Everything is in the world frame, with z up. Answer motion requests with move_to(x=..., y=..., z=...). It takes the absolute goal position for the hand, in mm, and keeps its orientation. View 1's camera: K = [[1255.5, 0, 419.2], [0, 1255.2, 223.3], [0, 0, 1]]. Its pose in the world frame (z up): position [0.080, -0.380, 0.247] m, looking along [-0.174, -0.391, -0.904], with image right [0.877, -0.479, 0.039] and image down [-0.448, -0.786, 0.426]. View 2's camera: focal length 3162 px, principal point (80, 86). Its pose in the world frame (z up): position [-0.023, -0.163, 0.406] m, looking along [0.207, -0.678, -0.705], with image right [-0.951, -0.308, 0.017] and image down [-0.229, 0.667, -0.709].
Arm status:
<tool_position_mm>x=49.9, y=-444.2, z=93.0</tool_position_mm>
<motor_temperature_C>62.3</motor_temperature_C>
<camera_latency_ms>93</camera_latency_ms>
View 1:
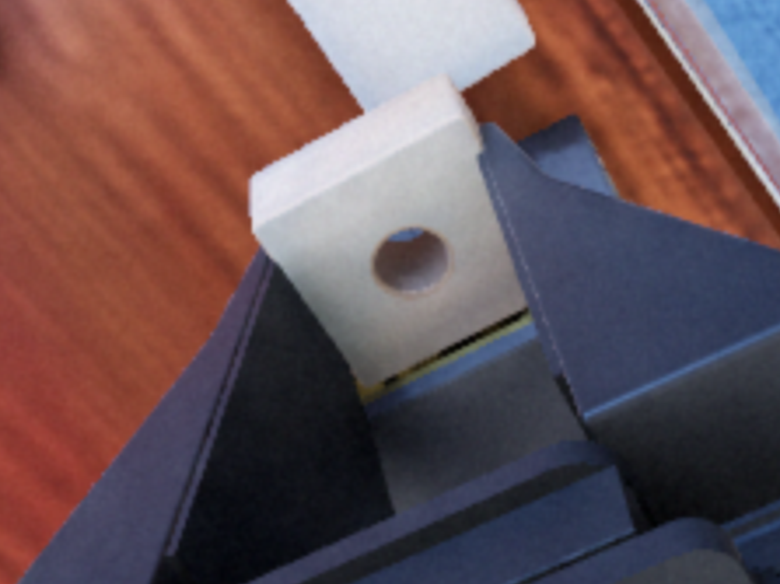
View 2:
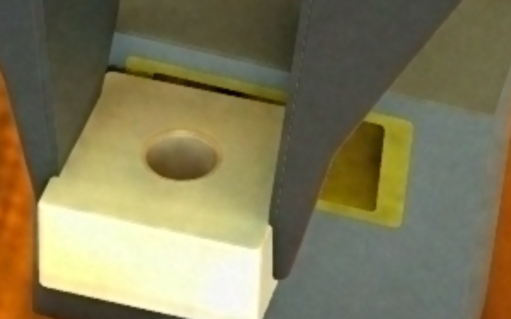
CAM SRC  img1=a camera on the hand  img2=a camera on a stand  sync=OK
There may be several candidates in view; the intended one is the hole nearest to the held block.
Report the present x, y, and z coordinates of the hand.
x=49.9, y=-444.2, z=93.0

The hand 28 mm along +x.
move_to(x=77.9, y=-444.2, z=93.0)
